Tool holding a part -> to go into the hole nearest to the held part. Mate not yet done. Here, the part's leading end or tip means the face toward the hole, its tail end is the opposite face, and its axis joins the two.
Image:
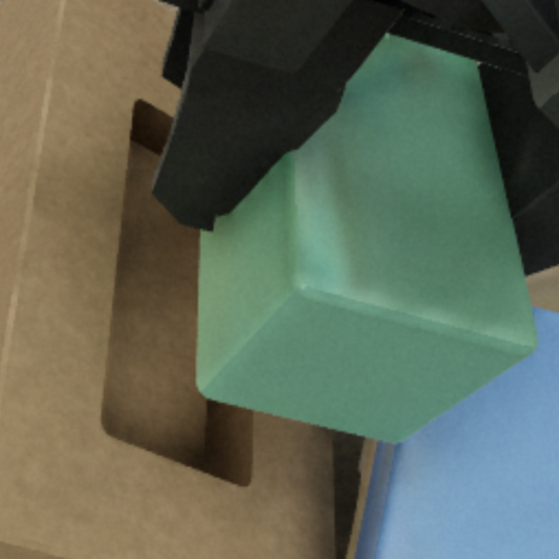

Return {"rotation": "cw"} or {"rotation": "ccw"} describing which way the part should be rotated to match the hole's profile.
{"rotation": "ccw"}

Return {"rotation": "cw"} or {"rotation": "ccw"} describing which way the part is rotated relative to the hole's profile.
{"rotation": "cw"}

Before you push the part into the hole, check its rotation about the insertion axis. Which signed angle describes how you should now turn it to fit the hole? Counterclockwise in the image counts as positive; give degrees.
+2°

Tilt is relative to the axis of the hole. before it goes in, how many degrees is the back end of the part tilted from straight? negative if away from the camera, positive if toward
+15°

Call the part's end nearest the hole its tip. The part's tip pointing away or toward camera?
away

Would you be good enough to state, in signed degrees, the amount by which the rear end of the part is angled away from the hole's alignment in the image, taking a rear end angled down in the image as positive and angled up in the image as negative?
-18°
